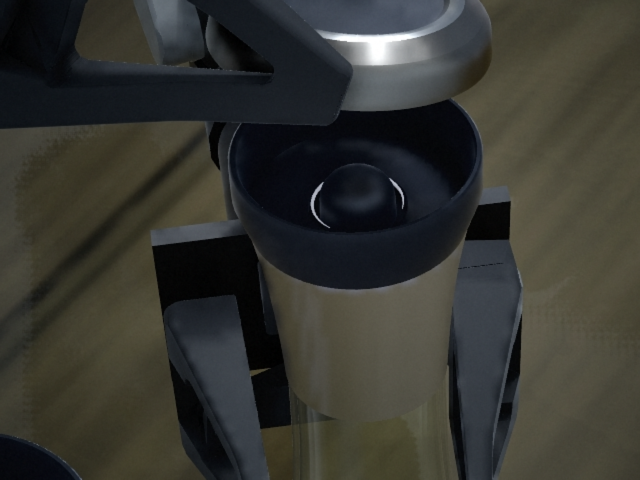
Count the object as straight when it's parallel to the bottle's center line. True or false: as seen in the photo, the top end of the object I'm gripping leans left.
False

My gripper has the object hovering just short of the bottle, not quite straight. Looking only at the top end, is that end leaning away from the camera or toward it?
Away from the camera.
